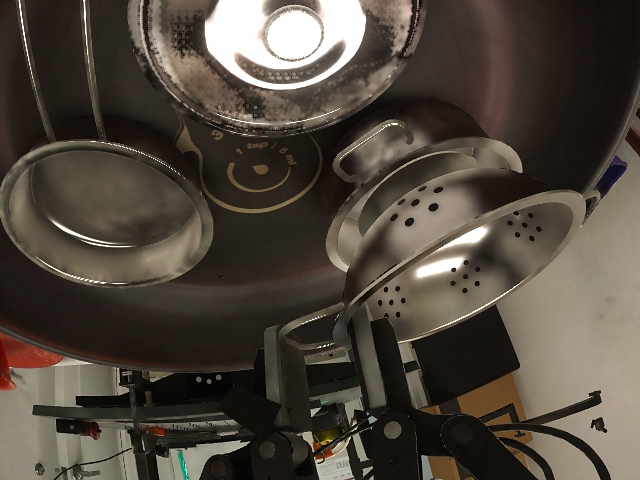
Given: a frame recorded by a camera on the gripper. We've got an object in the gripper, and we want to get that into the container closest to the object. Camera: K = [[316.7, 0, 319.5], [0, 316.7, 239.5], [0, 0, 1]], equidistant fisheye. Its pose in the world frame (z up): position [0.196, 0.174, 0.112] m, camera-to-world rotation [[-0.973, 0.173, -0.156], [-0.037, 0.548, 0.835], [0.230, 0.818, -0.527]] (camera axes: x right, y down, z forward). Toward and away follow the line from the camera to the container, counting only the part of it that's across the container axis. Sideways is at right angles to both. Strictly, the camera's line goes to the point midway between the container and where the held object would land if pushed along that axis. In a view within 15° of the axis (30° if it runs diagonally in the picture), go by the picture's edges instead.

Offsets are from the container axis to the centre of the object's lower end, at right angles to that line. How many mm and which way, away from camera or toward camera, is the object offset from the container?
19.8 mm toward the camera.

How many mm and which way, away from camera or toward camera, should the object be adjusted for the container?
19.8 mm away from the camera.

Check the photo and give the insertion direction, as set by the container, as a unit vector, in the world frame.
[0.00, 0.00, -1.00]

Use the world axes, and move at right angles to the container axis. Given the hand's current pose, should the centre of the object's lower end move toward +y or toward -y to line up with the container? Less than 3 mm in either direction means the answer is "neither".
+y

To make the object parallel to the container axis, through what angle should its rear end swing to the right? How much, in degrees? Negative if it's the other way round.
-2

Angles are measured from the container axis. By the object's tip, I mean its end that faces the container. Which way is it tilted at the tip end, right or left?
left
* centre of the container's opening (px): (431, 222)
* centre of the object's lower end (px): (422, 204)
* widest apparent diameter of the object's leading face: 137 px
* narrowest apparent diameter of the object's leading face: 75 px
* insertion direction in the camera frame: [-0.23, -0.82, 0.53]
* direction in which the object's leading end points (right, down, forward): [-0.26, -0.80, 0.55]
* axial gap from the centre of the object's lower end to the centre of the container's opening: 1.1 mm
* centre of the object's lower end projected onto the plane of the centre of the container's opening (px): (421, 202)
